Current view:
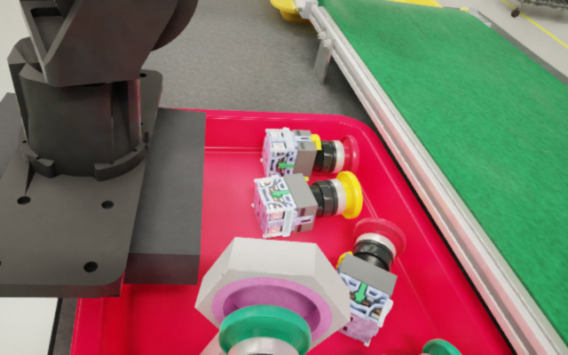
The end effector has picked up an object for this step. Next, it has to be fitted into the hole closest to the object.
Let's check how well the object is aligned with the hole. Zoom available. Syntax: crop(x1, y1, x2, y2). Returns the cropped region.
crop(110, 135, 330, 355)
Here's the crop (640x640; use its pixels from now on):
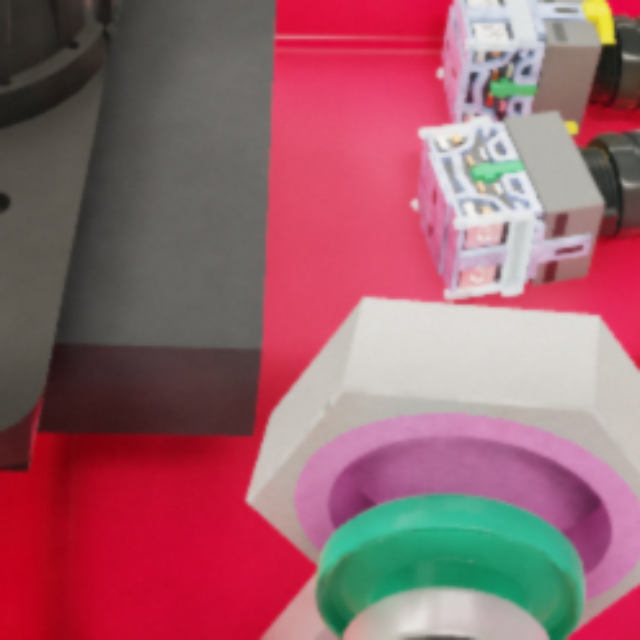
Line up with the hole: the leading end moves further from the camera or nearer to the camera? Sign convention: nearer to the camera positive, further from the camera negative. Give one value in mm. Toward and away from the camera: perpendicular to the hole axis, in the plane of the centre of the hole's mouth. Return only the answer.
8.0
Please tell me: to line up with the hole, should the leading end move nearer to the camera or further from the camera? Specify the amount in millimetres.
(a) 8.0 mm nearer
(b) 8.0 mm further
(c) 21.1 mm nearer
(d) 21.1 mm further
a
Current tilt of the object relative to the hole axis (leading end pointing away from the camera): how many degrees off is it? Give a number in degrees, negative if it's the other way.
2
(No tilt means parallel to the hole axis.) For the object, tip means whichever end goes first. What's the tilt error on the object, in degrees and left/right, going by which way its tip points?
4° left
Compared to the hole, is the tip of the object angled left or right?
Left.
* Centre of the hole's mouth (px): (469, 523)
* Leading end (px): (452, 556)
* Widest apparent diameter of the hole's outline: 285 px
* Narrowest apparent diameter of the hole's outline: 160 px
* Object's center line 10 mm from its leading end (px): (448, 619)
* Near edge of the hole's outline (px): (481, 438)
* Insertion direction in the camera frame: [0.09, -0.64, 0.77]
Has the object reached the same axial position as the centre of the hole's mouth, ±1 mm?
Yes
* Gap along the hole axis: 0.8 mm
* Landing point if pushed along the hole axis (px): (453, 551)
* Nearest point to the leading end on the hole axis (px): (468, 528)
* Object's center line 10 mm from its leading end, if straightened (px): (443, 619)
